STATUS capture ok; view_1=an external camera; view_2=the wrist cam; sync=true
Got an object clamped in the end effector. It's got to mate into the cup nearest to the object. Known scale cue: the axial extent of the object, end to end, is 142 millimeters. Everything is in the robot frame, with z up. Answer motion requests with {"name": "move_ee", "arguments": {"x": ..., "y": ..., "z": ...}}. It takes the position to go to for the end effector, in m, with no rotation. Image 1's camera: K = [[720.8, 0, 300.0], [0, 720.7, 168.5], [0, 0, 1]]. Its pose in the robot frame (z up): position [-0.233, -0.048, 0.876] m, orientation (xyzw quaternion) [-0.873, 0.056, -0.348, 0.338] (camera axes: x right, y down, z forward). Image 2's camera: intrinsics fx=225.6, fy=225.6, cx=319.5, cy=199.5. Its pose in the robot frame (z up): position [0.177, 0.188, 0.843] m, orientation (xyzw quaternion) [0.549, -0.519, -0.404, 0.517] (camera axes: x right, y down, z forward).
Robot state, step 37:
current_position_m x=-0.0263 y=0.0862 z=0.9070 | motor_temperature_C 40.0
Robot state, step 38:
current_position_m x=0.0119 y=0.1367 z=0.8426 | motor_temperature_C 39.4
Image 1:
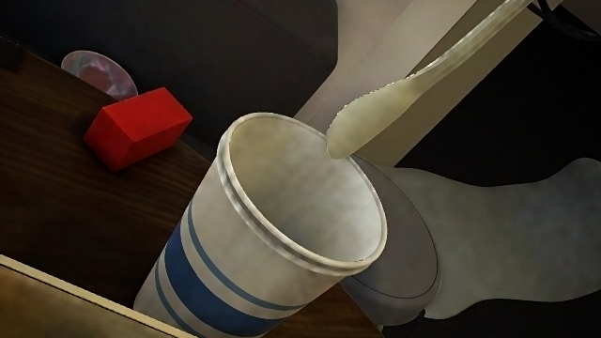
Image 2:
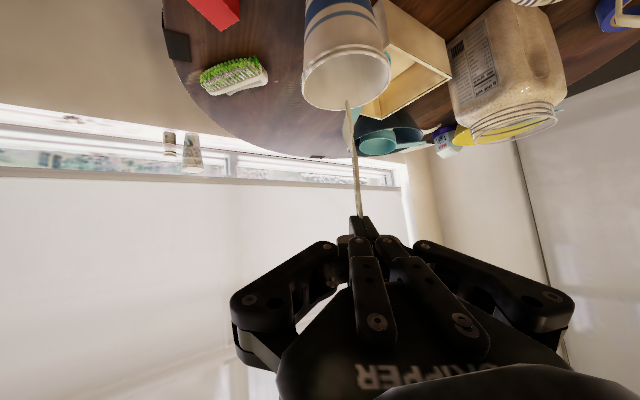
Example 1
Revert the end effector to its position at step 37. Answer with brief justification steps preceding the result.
Now at x=0.0119 y=0.1367 z=0.8426
Move by x=-0.0382 y=-0.0505 z=0.0644
x: 0.0119 - 0.0382 = -0.0263
y: 0.1367 - 0.0505 = 0.0862
z: 0.8426 + 0.0644 = 0.9070
Answer: {"name": "move_ee", "arguments": {"x": -0.0263, "y": 0.0862, "z": 0.9070}}

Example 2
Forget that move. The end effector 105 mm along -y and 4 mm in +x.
{"name": "move_ee", "arguments": {"x": 0.0159, "y": 0.0317, "z": 0.8426}}
